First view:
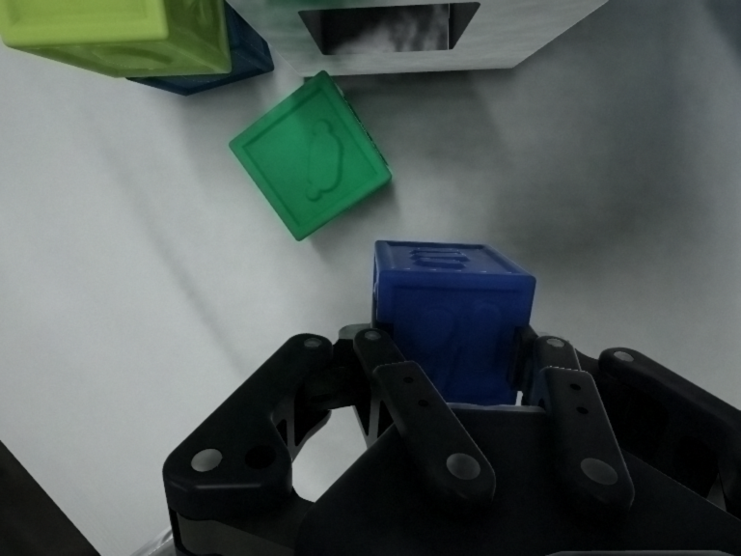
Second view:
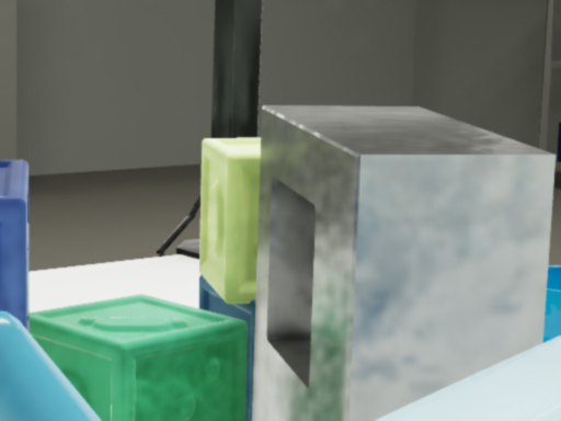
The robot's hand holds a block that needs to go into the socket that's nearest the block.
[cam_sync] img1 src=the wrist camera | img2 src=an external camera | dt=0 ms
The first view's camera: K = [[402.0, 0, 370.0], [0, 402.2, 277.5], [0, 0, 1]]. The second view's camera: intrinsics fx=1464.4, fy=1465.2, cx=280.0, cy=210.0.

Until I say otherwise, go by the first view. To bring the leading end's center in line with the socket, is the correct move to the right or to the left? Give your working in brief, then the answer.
Leading end at (444, 255), socket at (387, 33)
Gap along the axis ≈ 80.7 mm
Pushed straight in, it lands at (448, 23)
Its miss has a component of 60.9 px to the right
Scale that way ≈ 2.88 px/mm
Offset = 60.9 / 2.88 = 21.1 mm
Answer: left

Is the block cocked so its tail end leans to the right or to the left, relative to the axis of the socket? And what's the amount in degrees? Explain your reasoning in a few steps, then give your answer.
Leading end at (444, 255)
50 mm back along its center line: (432, 367)
If it were straight, that would be at (442, 367)
The difference has a component of 9.4 px to the left
At about 2.34 px/mm, that's 9.4 / 2.34 = 4.0 mm
Its tail end leans asin(4.0 / 50) = 5° that way, so its leading end points to the right
Answer: left, 5 degrees

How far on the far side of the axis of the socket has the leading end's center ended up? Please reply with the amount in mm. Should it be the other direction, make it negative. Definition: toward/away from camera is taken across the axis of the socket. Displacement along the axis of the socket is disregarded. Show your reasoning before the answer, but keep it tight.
The first view: leading end at (444, 255), socket at (387, 33)
The second view: leading end at (28, 271), socket at (289, 277)
Let g be the gap along the axis, d the offset away from the first view's camera, and s the offset to the right in the first view
s ≈ 21.1 mm
In the first view it looks 76.1 mm out along the axis: 0.97 g + 0.25 d - 0.02 s = 76.1
In the second view it looks -3.2 mm across the axis (down is positive): 0.99 d + 0.15 s = -3.2
Solving: g = 80.5 mm, d = -6.4 mm
Answer: -6.4

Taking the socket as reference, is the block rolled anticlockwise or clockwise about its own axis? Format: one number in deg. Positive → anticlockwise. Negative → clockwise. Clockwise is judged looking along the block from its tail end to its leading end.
-3
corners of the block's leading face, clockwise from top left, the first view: (374, 239), (490, 243), (539, 277), (379, 270)
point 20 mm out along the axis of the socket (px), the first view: (389, 93)
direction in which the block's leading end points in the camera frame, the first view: [0.05, -0.96, -0.29]
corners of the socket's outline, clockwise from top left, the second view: (271, 175), (316, 205), (308, 389), (266, 339)
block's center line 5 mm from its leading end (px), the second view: (10, 271)
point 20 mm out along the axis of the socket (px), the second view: (225, 278)
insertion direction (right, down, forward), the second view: [0.97, -0.01, 0.24]
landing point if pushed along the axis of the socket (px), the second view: (307, 265)

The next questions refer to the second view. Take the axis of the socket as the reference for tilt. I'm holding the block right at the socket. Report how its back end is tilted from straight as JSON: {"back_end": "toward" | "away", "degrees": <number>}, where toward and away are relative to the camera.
{"back_end": "away", "degrees": 5}

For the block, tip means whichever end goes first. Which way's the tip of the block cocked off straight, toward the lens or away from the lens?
Toward

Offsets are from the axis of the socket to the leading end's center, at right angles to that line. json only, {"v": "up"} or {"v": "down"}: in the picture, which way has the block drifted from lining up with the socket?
{"v": "up"}

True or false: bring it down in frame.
True
